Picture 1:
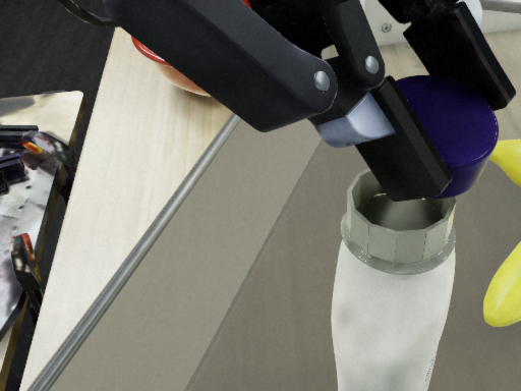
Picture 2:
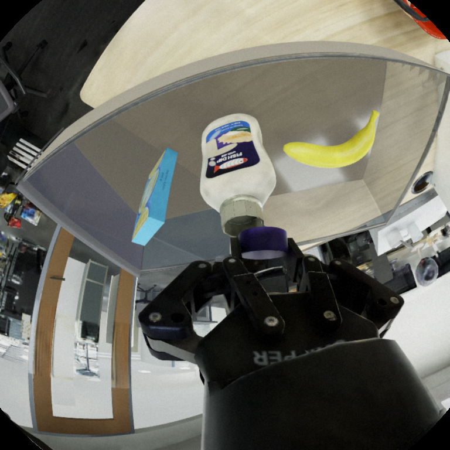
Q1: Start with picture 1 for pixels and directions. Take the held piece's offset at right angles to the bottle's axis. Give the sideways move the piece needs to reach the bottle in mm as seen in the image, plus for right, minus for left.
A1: -5 mm

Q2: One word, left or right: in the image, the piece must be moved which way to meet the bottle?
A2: left

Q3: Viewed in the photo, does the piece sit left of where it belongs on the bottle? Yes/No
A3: No

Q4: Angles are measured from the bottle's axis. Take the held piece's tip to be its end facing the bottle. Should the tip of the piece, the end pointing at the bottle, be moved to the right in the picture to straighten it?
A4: Yes

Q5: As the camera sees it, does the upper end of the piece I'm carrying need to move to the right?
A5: No

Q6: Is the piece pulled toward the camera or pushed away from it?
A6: pushed

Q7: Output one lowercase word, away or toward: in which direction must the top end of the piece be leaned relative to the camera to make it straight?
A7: away

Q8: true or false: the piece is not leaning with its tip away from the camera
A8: false

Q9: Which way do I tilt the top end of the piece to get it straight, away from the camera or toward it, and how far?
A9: Away from the camera, 10 degrees
